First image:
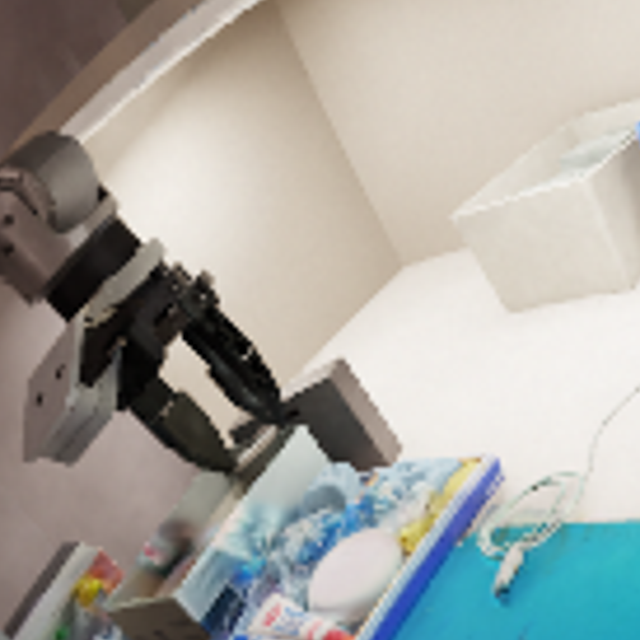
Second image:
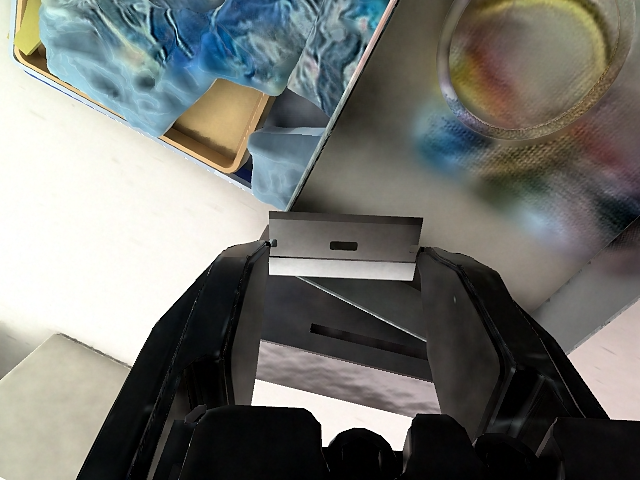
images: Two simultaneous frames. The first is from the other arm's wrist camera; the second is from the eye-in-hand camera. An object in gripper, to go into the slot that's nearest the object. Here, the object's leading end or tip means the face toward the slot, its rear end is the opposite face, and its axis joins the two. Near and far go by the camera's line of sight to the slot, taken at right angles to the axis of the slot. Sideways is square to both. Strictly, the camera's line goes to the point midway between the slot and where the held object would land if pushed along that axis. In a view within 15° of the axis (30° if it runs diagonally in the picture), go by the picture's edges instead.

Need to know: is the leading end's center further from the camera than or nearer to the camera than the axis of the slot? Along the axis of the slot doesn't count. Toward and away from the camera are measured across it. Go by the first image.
nearer
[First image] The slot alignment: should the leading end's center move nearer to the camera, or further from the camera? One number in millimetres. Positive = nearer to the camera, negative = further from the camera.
-17.2
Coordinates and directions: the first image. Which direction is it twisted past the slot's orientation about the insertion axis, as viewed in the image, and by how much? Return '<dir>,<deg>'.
counterclockwise,8
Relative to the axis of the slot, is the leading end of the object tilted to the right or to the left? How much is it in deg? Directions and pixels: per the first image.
left, 3°
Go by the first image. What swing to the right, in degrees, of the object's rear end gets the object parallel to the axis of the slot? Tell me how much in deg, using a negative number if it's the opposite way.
-3
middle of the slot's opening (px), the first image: (273, 424)
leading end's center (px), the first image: (262, 437)
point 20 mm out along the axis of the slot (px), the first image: (257, 448)
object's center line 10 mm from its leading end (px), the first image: (256, 449)
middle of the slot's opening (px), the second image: (374, 342)
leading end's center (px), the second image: (340, 277)
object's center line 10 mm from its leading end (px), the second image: (343, 246)
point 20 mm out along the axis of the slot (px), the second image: (390, 295)
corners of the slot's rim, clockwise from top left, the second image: (311, 323), (438, 353), (439, 363), (309, 332)
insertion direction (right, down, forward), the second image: [-0.17, 0.83, 0.53]
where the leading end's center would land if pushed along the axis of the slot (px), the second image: (323, 347)
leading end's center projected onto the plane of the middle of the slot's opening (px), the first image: (285, 404)
